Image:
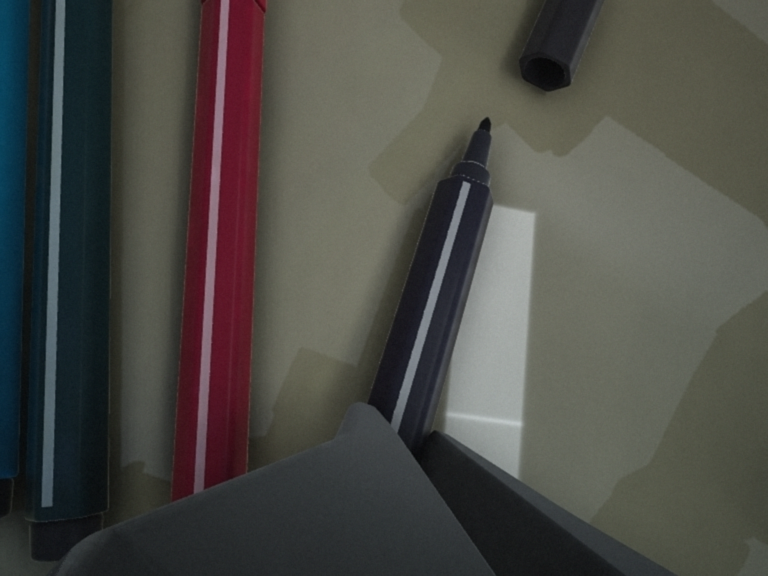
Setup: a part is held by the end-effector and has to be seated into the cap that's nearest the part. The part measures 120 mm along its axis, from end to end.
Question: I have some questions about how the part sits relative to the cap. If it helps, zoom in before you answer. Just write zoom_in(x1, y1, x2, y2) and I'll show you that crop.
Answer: zoom_in(310, 0, 590, 280)
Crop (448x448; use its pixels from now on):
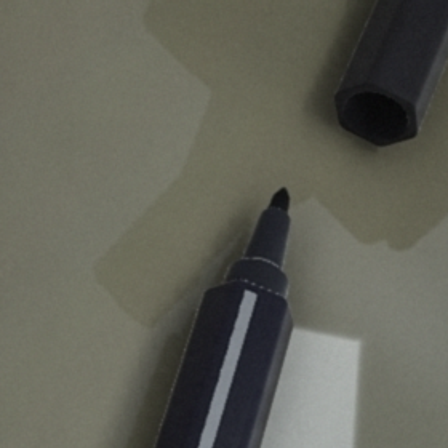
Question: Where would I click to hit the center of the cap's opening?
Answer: (375, 116)
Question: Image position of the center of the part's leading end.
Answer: (284, 187)
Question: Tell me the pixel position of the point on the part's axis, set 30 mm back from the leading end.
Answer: (221, 400)
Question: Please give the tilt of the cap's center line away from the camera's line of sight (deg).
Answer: 50.8 degrees
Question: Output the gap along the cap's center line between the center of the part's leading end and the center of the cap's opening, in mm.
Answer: 15 mm
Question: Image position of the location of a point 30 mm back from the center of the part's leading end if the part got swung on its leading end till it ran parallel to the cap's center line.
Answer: (190, 399)
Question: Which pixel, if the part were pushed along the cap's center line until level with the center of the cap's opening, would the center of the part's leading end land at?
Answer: (328, 89)
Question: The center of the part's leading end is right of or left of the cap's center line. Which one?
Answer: left
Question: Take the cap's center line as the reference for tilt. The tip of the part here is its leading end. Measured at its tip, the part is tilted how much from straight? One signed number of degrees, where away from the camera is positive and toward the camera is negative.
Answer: +5.1°
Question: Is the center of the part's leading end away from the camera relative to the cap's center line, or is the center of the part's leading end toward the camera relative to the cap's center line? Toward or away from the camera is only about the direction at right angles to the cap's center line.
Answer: toward
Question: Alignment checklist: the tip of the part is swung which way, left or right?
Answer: left
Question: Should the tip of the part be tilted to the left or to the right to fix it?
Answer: The tip should be tilted to the right.
